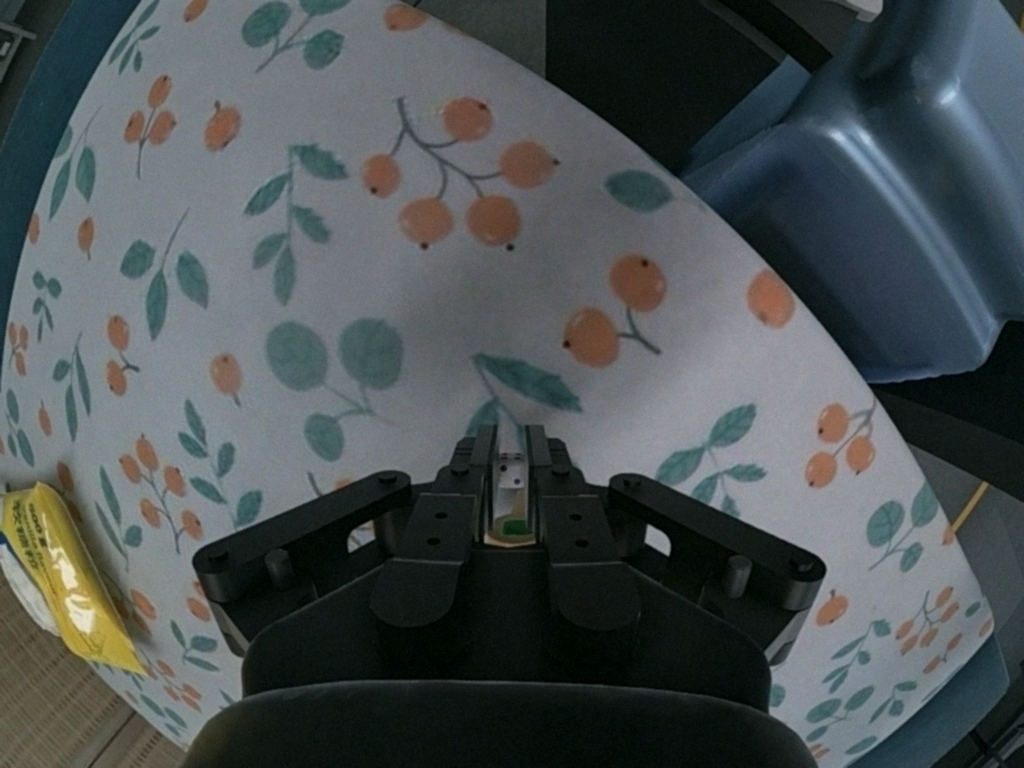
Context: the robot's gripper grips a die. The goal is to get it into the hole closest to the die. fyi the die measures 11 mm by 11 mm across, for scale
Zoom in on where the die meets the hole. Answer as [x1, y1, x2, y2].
[460, 430, 590, 560]
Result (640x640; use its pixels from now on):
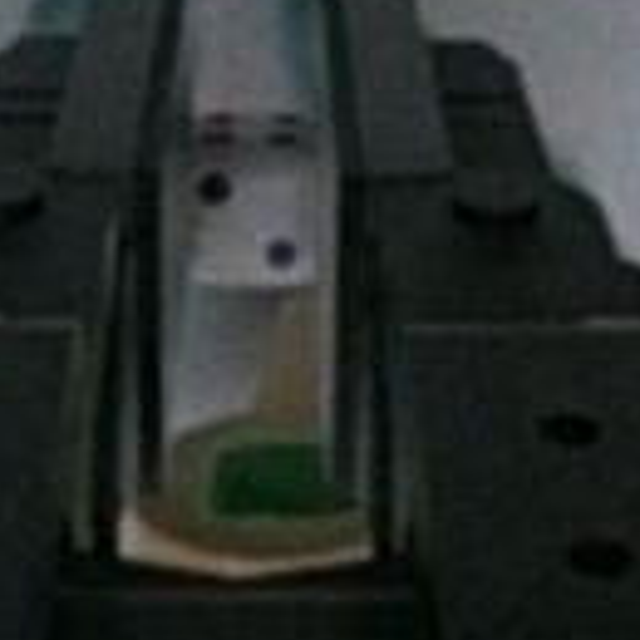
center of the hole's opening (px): (288, 478)
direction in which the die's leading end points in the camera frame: [-0.01, 0.99, 0.13]
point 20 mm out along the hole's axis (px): (269, 239)
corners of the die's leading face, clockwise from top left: (185, 241), (322, 244), (320, 294), (175, 290)
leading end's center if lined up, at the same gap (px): (273, 291)
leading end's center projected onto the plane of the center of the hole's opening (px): (266, 450)

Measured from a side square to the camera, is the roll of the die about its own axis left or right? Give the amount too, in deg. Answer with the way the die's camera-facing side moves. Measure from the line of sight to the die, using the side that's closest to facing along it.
left, 2°

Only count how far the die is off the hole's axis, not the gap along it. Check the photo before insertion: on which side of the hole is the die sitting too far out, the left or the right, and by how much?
The left, 1.5 mm

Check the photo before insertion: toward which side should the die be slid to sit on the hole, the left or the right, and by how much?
The right, 1.5 mm
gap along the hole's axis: 15.8 mm
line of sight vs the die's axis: 69°

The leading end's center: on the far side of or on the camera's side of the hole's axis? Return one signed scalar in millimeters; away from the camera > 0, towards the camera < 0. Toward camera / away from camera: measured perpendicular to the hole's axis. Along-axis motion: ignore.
4.8

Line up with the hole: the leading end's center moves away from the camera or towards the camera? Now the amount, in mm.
towards, 4.8 mm

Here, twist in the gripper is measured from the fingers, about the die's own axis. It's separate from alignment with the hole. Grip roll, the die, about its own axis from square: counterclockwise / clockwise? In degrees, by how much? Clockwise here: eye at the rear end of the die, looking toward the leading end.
clockwise, 2°
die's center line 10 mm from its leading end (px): (251, 140)
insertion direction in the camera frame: [0.07, 0.98, 0.19]

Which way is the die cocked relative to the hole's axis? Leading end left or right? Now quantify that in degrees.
left, 5°

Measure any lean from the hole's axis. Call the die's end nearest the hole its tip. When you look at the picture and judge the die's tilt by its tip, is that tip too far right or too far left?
The tip is too far left.

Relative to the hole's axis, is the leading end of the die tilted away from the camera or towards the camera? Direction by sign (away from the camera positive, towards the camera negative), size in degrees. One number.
-3

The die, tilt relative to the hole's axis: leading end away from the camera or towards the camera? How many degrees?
towards, 3°
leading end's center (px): (251, 267)
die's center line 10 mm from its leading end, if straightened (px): (240, 143)
